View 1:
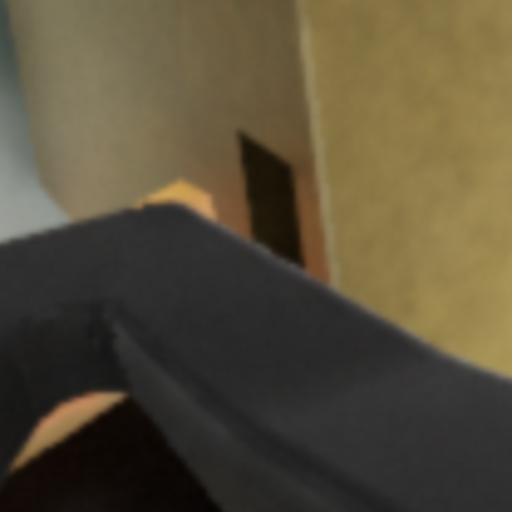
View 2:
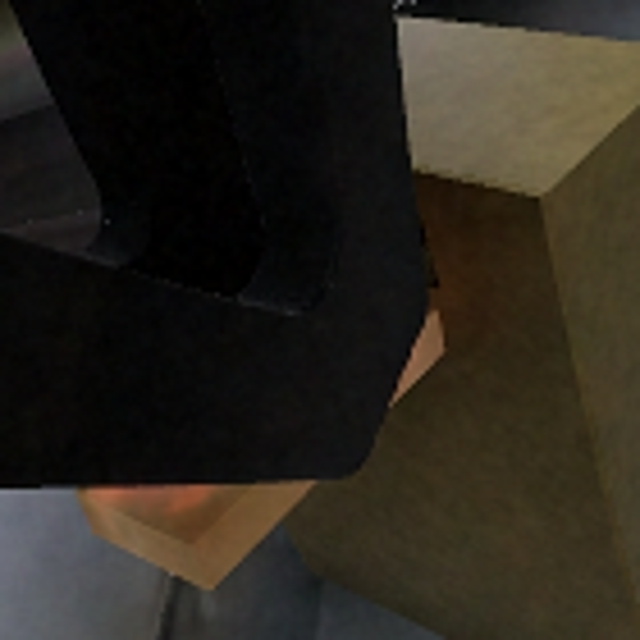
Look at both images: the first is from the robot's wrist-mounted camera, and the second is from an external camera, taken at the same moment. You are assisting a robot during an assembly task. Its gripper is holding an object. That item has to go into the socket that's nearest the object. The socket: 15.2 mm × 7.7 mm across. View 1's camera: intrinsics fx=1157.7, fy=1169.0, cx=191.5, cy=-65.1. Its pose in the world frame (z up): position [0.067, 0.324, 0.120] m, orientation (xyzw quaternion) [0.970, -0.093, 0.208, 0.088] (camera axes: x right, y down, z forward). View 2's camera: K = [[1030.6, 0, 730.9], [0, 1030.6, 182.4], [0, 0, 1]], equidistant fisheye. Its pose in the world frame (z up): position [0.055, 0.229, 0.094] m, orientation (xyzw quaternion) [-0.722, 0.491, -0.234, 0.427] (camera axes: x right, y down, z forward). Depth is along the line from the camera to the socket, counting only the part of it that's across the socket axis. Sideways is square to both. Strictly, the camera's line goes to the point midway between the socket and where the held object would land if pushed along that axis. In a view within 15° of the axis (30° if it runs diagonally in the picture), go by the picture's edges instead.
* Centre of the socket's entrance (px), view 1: [277, 249]
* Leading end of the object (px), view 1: [212, 254]
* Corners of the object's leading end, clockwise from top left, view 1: [180, 180], [209, 195], [244, 329], [215, 310]
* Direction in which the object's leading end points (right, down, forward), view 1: [0.80, -0.35, 0.49]
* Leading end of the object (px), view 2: [382, 318]
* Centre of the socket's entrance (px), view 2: [357, 230]
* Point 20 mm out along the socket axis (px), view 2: [177, 388]
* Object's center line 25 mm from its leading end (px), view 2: [172, 508]
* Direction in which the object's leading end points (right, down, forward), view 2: [0.31, -0.39, 0.87]
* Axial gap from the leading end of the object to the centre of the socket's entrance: 2 mm
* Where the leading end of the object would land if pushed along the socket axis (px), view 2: [399, 301]
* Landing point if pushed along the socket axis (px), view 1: [238, 245]
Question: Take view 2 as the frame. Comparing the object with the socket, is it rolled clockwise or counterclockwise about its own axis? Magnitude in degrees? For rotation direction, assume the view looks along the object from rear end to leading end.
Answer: 0 deg
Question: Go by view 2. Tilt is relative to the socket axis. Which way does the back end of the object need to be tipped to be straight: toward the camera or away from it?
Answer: The back end needs to be tipped away from the camera.
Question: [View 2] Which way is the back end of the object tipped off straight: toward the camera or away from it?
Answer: The back end is tipped toward the camera.
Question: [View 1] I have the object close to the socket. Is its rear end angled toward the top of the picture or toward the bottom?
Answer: Bottom
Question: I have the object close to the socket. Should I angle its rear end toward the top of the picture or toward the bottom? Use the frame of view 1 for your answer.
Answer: Top
